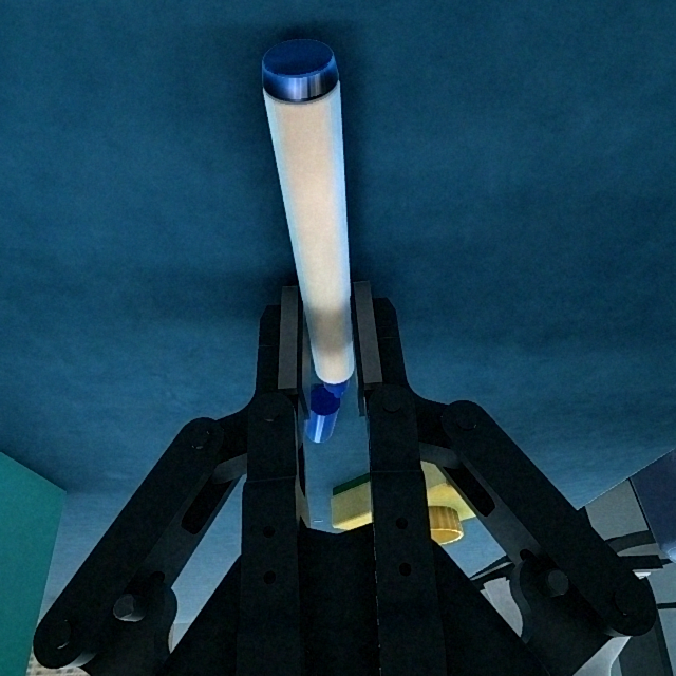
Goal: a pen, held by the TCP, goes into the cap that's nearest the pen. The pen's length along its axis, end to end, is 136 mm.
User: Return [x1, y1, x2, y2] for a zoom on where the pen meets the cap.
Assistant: [270, 310, 380, 420]
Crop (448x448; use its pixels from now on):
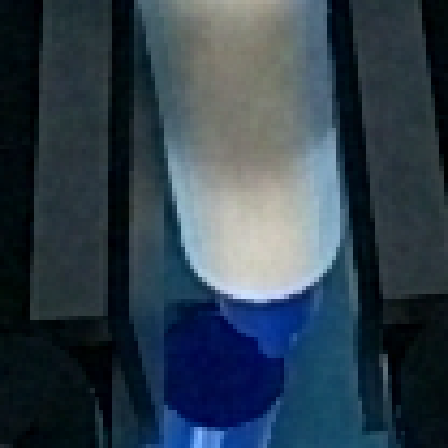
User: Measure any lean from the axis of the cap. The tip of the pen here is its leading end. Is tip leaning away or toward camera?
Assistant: away
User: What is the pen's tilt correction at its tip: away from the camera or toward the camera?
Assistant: The tip needs 3° toward the camera.
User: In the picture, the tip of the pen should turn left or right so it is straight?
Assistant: left
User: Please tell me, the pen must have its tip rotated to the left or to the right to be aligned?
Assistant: To the left.
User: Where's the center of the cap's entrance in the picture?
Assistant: (218,368)
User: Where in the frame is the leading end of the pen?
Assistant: (275,340)
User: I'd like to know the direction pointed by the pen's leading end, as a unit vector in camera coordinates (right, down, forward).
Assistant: [0.05, 0.55, 0.83]
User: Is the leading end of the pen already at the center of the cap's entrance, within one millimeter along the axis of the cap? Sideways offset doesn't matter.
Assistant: no
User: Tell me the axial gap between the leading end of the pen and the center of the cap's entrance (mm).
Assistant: 6.5 mm
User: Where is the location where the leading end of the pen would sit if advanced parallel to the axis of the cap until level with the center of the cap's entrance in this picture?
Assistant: (268,369)
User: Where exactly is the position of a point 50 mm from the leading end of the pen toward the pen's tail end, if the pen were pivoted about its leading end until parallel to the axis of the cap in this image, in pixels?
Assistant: (336,51)
